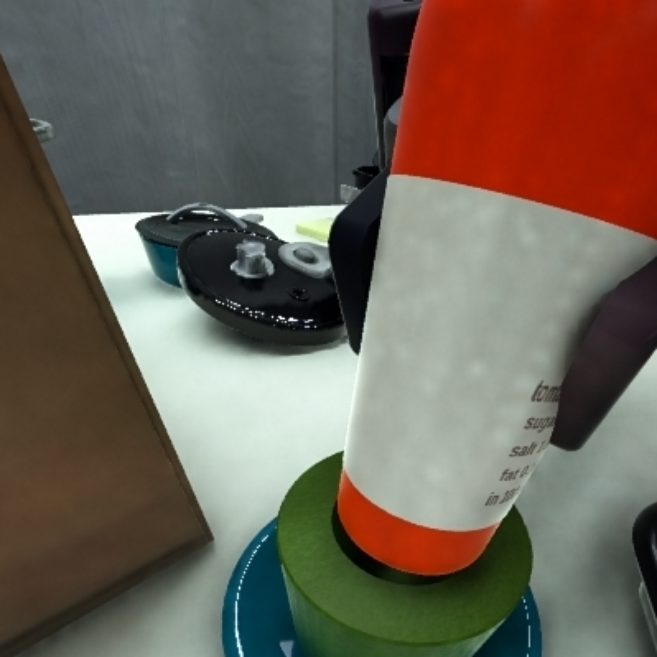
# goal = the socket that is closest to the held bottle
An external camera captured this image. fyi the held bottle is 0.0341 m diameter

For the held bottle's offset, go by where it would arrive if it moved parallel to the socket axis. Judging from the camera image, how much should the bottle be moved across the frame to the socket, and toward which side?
0.8 mm toward the left
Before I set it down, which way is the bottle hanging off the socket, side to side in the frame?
Right
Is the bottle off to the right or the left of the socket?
It's off to the right.
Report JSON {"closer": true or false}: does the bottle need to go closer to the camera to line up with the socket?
{"closer": false}
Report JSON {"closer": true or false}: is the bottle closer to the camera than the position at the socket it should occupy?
{"closer": true}
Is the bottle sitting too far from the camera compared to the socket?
No
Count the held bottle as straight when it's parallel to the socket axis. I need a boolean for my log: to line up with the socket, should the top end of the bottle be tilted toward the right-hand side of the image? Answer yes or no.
no
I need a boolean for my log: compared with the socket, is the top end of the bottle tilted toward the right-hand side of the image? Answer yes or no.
yes
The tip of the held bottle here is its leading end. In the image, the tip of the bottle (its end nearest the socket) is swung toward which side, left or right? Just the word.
left
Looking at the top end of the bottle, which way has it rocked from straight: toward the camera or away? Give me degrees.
Away from the camera, 8.9°
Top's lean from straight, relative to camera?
8.9° away from the camera.
